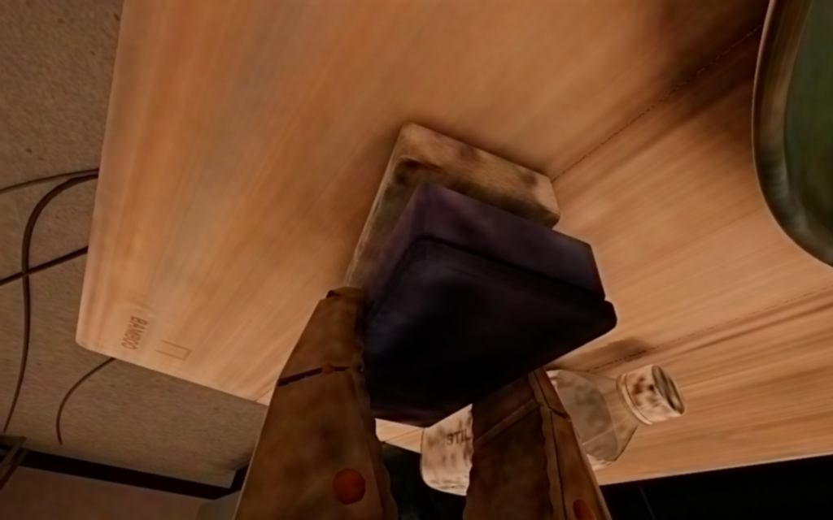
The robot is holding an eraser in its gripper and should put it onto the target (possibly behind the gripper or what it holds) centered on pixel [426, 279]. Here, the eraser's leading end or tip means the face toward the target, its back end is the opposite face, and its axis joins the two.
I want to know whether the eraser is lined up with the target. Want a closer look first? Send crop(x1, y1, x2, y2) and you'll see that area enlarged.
crop(280, 80, 680, 480)
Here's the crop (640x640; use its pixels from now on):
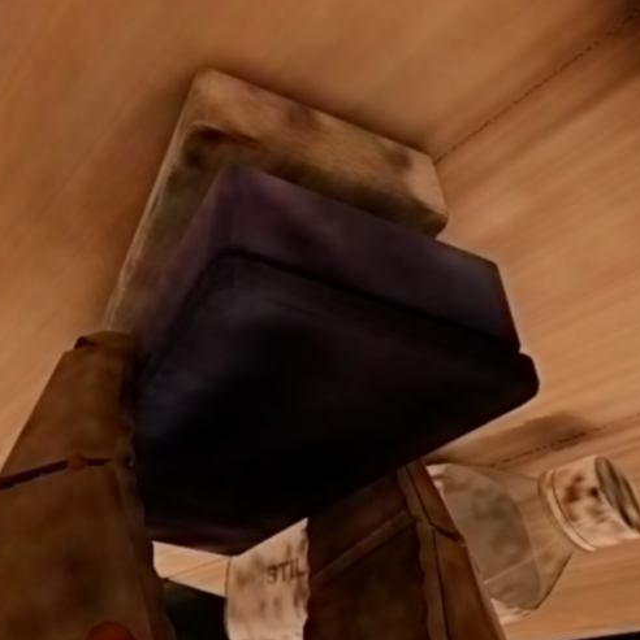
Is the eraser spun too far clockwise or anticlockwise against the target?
clockwise
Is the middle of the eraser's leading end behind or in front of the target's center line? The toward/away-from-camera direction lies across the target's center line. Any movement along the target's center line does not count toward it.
Behind
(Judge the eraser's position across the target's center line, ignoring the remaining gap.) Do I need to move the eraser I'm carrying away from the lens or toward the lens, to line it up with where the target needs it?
I need to move it toward the lens.
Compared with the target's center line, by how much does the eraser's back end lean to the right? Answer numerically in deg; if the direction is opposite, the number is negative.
-0.7
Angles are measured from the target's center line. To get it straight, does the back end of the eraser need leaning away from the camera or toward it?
Toward the camera
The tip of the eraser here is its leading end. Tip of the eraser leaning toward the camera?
Yes
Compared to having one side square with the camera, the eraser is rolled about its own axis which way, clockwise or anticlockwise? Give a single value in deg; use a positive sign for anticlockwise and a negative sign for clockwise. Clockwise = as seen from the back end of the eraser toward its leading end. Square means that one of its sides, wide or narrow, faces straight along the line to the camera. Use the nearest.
-21.6
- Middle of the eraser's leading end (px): (234, 367)
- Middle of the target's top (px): (234, 319)
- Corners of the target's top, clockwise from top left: (189, 117), (460, 219), (260, 432), (82, 387)
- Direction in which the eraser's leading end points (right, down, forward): [0.08, -0.78, 0.63]
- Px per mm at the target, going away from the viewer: 2.3
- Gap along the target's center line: 12.6 mm
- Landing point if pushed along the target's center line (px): (236, 330)
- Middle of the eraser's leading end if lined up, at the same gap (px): (232, 357)
